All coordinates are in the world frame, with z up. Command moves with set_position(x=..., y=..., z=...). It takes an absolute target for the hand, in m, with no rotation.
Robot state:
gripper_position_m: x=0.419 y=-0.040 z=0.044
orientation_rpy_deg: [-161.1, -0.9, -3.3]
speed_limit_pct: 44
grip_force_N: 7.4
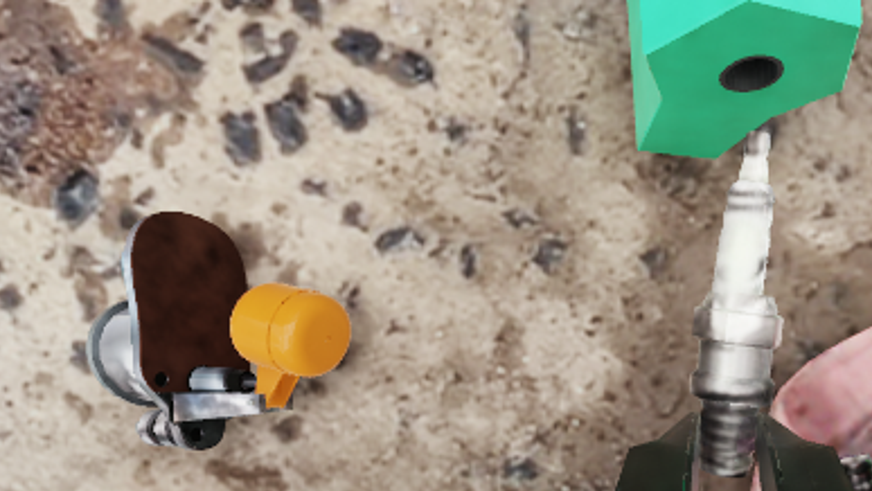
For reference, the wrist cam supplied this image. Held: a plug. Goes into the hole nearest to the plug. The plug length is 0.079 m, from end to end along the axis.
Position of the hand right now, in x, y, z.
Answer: x=0.419 y=-0.040 z=0.044

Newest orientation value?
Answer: [-161.1, -0.9, -3.3]
